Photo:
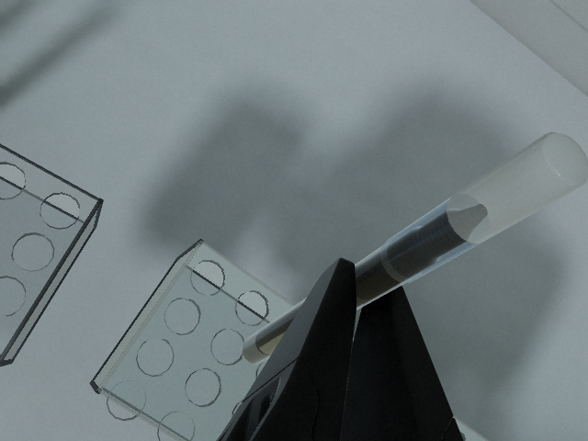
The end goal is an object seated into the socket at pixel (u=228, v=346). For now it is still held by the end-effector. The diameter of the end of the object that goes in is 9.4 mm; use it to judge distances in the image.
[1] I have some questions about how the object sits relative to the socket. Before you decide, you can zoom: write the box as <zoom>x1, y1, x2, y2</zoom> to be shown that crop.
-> <zoom>190, 290, 300, 400</zoom>
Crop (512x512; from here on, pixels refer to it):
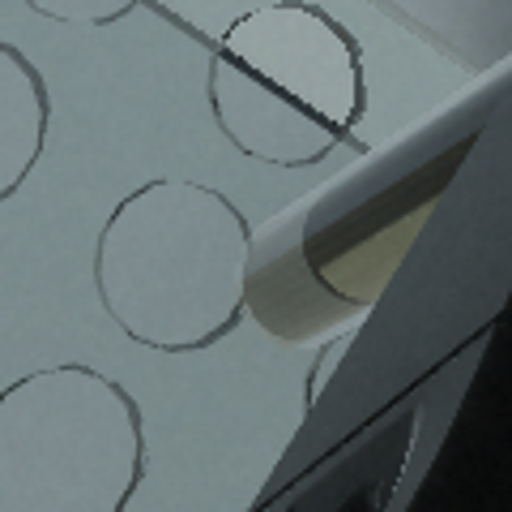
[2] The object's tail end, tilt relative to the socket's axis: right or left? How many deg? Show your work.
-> Leading end at (296, 282)
20 mm back along its center line: (407, 213)
If it were straight, that would be at (382, 282)
The difference has a component of 27.6 px right
At about 14.48 px/mm, that's 27.6 / 14.48 = 1.9 mm
Its tail end leans asin(1.9 / 20) = 5° that way, so its leading end points left
Answer: Right, 5 degrees
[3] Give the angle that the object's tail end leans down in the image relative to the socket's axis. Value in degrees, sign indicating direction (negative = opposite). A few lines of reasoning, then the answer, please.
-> Leading end at (296, 282)
20 mm back along its center line: (407, 213)
If it were straight, that would be at (382, 282)
The difference has a component of 68.5 px up in the image
At about 15.7 px/mm, that's 68.5 / 15.7 = 4.4 mm
Its tail end leans asin(4.4 / 20) = 13° that way, so its leading end points down in the image
Answer: -13
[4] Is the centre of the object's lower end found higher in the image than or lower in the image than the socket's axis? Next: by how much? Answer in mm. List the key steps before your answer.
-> Leading end at (296, 282), socket at (178, 263)
Gap along the axis ≈ 5.4 mm
Pushed straight in, it lands at (275, 283)
Its miss has a component of 19.2 px down in the image
Scale that way ≈ 14.07 px/mm
Offset = 19.2 / 14.07 = 1.4 mm
Answer: Lower, 1.4 mm
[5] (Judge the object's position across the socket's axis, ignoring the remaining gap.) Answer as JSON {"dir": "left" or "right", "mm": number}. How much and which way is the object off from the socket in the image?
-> {"dir": "right", "mm": 7.3}
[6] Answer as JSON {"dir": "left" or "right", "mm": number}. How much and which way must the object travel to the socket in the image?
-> {"dir": "left", "mm": 7.3}
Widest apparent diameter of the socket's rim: 165 px
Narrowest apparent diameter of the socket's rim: 154 px
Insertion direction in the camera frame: [-0.34, 0.21, 0.92]
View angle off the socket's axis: 14 degrees
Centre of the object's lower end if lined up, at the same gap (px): (197, 263)
